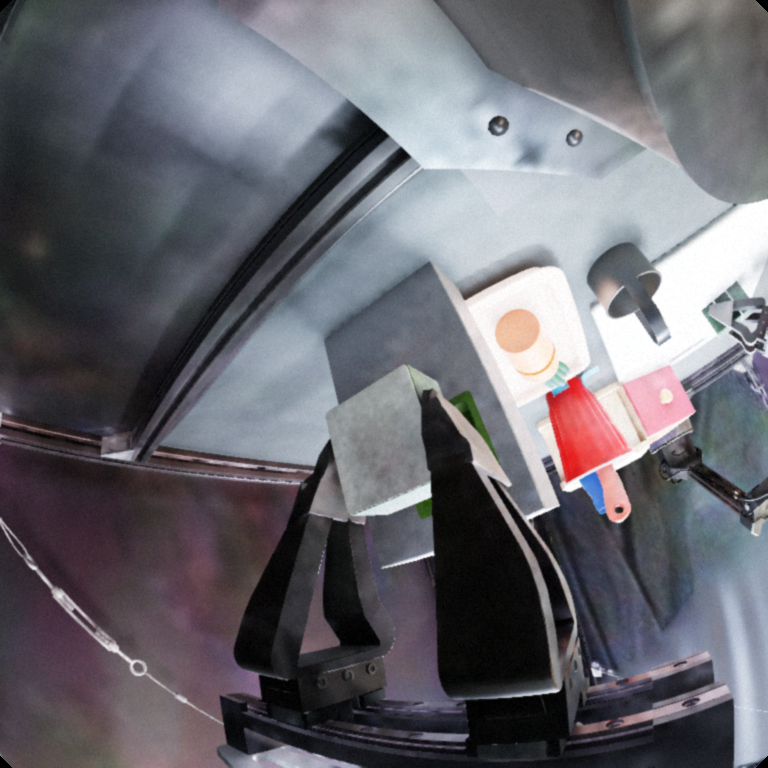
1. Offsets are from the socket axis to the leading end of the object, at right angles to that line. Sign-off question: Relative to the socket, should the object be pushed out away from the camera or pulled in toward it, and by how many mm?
Out away from the camera, 7 mm
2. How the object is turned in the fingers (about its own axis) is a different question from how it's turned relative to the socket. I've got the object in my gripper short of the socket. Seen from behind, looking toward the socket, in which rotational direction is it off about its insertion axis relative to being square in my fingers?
Counter-clockwise
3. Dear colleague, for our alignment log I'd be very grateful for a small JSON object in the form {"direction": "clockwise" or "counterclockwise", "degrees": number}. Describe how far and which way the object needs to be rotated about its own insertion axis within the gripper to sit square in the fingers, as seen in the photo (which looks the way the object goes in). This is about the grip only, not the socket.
{"direction": "clockwise", "degrees": 4}
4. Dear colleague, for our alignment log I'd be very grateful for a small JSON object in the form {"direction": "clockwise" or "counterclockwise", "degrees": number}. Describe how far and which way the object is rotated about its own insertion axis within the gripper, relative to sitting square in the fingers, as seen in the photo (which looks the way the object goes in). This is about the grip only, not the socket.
{"direction": "counterclockwise", "degrees": 4}
